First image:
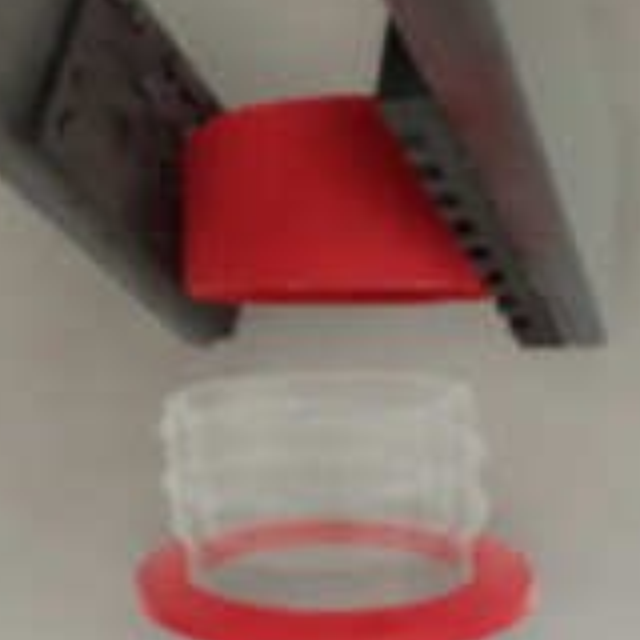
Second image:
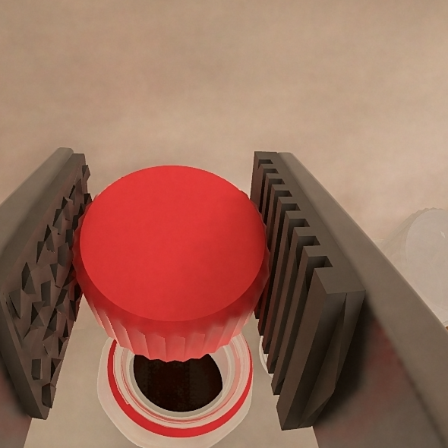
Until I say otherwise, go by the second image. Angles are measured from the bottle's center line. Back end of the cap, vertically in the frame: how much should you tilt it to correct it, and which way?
9°, down
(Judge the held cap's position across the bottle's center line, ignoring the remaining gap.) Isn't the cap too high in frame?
Yes
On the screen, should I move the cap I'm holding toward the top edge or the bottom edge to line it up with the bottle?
bottom
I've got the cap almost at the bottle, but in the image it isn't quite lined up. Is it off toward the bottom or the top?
top
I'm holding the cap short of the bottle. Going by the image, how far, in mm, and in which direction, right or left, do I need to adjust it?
2 mm, right
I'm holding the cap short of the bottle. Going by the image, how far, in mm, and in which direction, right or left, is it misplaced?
2 mm, left
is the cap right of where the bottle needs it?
no
